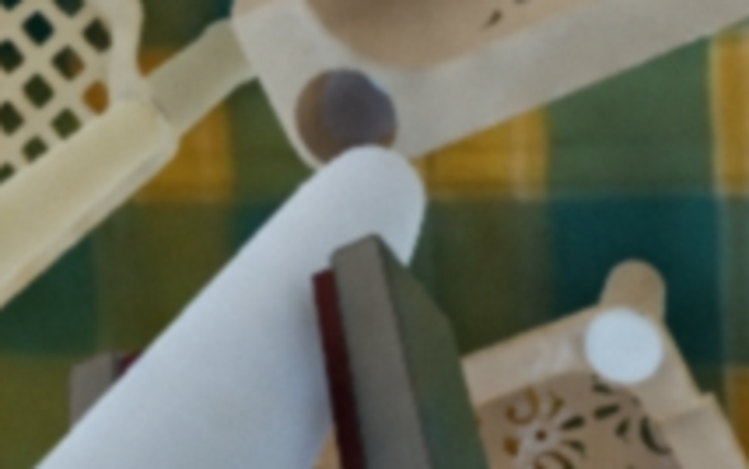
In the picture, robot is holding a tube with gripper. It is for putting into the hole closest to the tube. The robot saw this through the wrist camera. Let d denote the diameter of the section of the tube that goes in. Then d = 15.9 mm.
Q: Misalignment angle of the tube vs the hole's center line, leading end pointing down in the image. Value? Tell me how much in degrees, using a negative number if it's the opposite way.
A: 9
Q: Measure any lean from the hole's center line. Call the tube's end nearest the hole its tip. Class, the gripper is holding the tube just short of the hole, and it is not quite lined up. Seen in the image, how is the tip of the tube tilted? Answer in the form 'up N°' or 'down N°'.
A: down 9°
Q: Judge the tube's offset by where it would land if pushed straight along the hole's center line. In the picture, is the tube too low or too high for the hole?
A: It's too low in the picture.
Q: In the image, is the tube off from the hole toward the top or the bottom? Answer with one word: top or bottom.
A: bottom
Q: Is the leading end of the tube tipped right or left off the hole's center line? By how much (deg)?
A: Left, 6°
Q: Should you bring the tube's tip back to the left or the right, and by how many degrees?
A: The right, 6°
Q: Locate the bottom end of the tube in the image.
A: (371, 199)
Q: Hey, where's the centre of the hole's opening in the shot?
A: (345, 119)
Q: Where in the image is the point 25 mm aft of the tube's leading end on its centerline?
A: (338, 247)
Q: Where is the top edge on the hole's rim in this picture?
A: (345, 67)
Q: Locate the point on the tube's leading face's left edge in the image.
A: (318, 195)
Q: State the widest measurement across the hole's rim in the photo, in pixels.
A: 108 px
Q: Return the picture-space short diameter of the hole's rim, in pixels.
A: 98 px
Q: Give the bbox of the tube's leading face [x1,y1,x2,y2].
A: [318, 145, 425, 253]
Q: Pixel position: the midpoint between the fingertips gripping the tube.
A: (264, 349)
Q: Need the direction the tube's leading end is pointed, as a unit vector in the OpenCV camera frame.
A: [0.12, -0.01, 0.99]
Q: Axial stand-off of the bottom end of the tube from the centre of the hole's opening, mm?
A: 17 mm
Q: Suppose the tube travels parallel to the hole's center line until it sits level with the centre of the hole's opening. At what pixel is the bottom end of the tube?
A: (401, 156)
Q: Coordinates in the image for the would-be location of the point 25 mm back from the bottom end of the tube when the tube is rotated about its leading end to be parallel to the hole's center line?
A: (317, 276)
